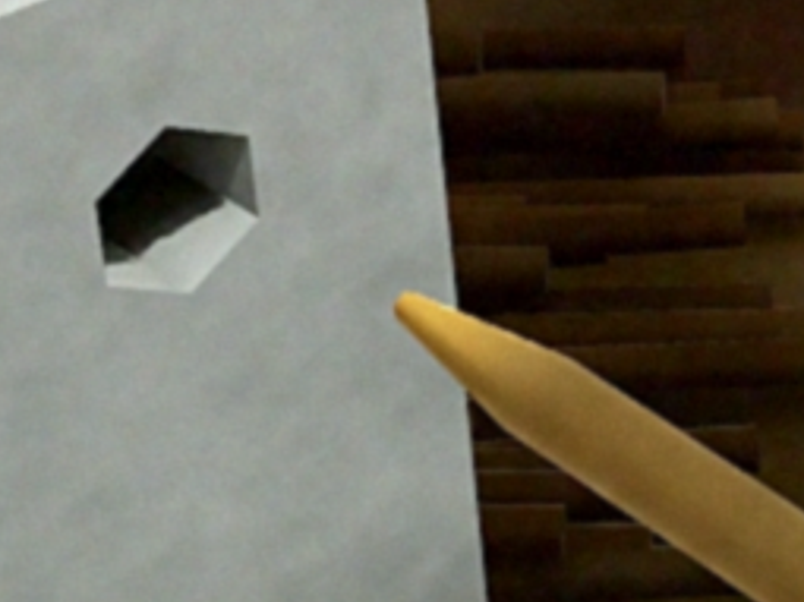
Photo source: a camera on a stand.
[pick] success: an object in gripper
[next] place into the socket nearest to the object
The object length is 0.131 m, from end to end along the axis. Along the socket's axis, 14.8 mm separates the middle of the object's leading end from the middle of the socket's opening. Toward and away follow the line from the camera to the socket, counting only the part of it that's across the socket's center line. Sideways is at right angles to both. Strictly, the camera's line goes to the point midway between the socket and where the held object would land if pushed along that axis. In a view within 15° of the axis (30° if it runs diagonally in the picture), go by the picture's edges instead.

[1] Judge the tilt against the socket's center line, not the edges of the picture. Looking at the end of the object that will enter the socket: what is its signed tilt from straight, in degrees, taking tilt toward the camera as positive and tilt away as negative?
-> 4°
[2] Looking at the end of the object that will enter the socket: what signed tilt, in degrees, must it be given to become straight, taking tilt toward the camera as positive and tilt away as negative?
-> -4°
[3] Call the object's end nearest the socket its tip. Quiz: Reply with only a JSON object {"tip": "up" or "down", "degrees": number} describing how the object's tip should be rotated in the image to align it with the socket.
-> {"tip": "down", "degrees": 2}
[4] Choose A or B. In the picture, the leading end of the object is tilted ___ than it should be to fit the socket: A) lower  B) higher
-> B
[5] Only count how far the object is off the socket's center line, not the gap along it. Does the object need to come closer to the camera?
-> Yes.
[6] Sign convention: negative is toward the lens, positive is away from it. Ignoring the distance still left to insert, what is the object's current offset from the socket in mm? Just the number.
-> 1.3
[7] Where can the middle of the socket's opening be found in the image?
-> [178, 210]
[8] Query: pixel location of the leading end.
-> [405, 305]
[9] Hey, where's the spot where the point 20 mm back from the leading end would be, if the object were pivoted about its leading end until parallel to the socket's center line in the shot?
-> [693, 483]
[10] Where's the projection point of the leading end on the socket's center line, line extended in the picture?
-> [366, 328]
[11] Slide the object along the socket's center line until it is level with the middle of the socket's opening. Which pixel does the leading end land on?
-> [216, 189]
